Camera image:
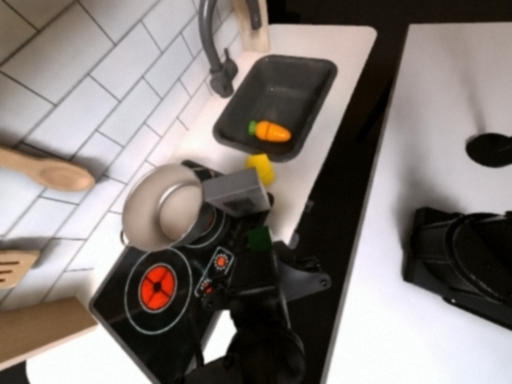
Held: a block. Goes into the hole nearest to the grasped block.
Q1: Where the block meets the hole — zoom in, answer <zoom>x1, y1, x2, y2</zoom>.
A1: <zoom>200, 150, 310, 260</zoom>
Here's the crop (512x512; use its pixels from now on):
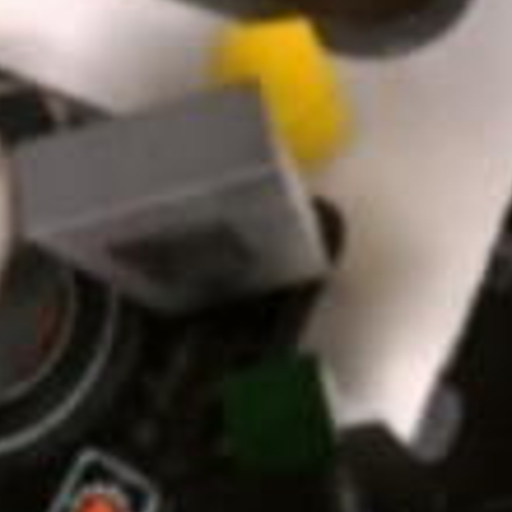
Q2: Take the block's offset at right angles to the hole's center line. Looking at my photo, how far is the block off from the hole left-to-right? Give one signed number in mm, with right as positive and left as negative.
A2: +17 mm
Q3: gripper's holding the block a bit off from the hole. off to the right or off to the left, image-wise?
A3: to the right
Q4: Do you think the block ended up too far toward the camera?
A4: No
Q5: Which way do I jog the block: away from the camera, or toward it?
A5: toward
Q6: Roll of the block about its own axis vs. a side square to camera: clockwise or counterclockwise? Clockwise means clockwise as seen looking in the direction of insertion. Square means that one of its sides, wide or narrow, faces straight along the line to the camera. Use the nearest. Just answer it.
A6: counterclockwise
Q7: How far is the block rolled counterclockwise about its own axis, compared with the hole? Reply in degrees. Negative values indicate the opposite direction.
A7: -0.9
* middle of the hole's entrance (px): x=189, y=256
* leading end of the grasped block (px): x=280, y=377
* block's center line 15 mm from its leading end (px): x=292, y=433
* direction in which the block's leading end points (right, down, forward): [-0.20, -0.87, 0.45]
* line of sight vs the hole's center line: 71.9°
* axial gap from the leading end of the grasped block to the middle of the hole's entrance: 31 mm
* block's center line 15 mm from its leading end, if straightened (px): x=291, y=434
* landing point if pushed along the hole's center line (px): x=257, y=269
